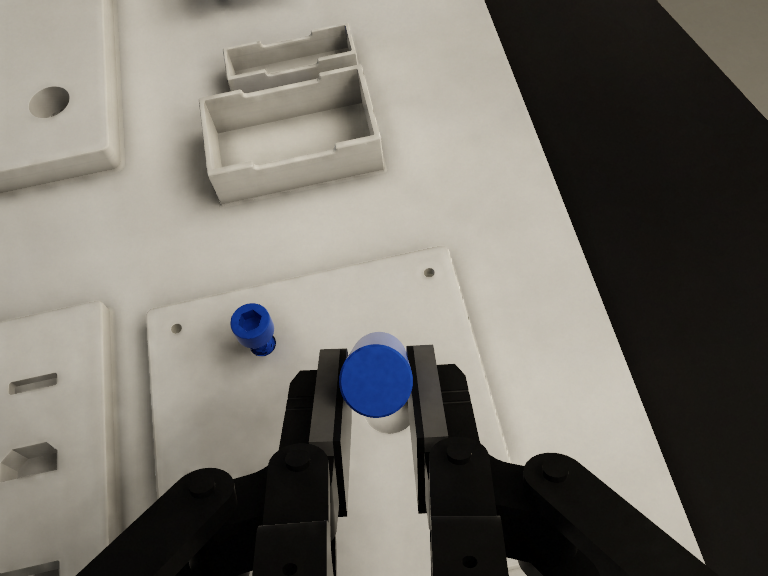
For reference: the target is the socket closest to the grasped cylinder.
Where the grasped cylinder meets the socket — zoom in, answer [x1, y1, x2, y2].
[180, 130, 550, 500]
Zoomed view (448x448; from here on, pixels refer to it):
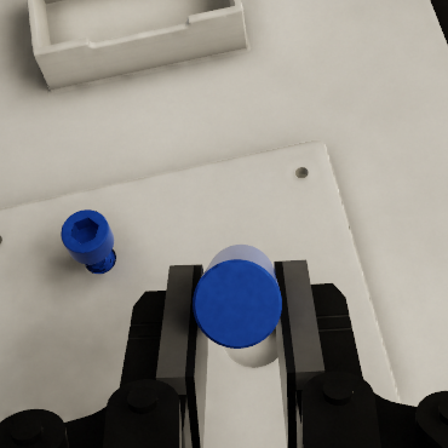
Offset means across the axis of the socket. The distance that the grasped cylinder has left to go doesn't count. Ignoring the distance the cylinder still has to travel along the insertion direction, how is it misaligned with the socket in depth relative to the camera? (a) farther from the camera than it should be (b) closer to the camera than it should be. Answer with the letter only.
a
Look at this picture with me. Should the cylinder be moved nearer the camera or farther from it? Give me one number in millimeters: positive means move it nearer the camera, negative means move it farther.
+1.6 mm
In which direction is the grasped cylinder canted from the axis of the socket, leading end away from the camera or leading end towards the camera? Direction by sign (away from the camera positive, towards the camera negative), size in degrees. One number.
28.2
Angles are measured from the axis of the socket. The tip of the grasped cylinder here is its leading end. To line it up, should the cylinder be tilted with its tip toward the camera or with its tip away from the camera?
Tilt it 28.2° with its tip toward the camera.
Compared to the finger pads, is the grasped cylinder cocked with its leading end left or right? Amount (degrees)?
Right, 0.3°
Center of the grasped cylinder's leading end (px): (240, 278)
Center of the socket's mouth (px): (254, 335)
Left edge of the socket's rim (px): (222, 342)
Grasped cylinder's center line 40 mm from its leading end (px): (237, 298)
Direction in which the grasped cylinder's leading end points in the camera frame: [0.01, 0.00, 1.00]
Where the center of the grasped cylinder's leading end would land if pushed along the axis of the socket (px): (251, 330)
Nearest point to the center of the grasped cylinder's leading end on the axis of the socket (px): (243, 284)
